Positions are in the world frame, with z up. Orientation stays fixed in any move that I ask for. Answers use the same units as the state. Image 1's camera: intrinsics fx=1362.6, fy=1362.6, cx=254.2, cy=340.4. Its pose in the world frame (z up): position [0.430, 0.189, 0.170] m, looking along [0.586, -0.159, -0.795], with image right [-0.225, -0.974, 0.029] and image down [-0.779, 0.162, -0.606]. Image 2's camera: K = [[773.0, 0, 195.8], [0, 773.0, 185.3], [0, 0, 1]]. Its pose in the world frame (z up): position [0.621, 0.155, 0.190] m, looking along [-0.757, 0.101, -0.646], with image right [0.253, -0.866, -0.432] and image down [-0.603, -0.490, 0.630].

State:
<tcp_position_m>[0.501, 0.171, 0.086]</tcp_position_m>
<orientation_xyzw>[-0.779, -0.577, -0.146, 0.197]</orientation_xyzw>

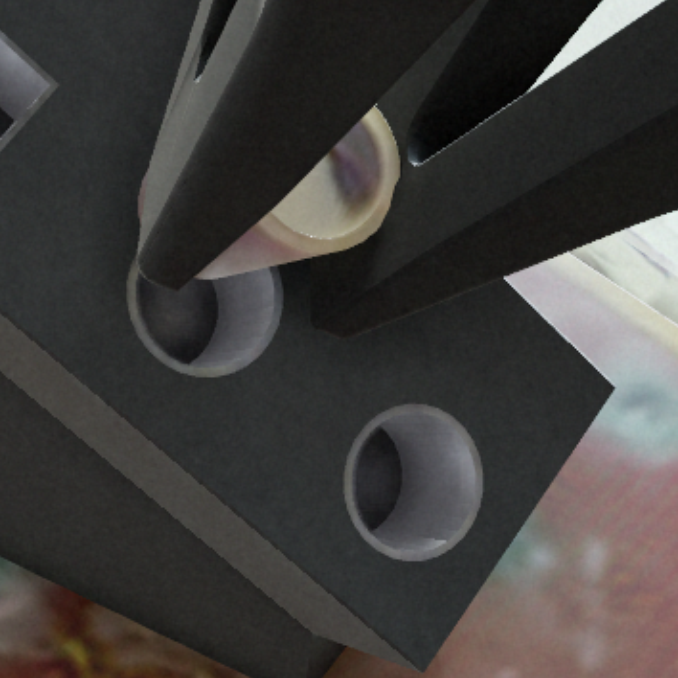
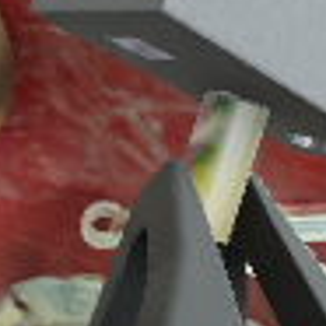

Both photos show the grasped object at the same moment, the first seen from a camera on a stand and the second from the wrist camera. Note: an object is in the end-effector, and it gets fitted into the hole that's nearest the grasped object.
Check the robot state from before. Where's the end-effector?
[0.501, 0.171, 0.086]
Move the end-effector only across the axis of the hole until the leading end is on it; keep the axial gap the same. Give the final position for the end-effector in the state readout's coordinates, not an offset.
[0.495, 0.171, 0.081]
